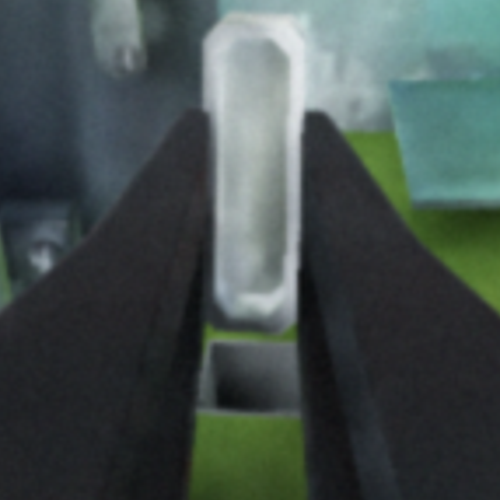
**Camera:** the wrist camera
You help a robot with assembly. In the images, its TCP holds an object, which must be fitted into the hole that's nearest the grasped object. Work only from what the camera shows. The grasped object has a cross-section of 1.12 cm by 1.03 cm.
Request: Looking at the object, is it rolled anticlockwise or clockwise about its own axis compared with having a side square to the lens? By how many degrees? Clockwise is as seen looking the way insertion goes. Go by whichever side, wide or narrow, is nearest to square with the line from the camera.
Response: 5° clockwise
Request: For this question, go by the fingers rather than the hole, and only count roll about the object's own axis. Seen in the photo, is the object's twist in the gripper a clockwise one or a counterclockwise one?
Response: It's a clockwise twist.
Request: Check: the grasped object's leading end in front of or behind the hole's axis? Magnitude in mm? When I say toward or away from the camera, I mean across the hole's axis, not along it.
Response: 3 mm in front
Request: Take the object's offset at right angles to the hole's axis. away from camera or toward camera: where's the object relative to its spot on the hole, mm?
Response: toward camera, 3 mm
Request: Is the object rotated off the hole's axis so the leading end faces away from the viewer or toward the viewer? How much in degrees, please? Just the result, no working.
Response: 15° toward
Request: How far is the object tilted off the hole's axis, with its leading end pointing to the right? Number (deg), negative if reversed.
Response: -4
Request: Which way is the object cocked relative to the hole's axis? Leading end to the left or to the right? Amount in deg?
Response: 4° left
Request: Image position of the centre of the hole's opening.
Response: (254, 376)
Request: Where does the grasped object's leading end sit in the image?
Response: (251, 313)
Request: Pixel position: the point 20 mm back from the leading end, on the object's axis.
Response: (255, 149)
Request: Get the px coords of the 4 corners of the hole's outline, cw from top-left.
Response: (212, 342), (306, 346), (301, 413), (198, 409)
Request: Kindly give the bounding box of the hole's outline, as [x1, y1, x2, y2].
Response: [198, 342, 306, 413]
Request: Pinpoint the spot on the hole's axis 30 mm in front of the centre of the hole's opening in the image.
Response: (242, 172)
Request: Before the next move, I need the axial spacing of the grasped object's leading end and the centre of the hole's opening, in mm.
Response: 12
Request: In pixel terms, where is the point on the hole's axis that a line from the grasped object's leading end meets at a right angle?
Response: (250, 298)
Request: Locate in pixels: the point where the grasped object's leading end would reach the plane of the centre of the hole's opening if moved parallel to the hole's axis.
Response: (256, 392)
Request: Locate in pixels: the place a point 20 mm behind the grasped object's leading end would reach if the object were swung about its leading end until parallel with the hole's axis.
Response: (243, 169)
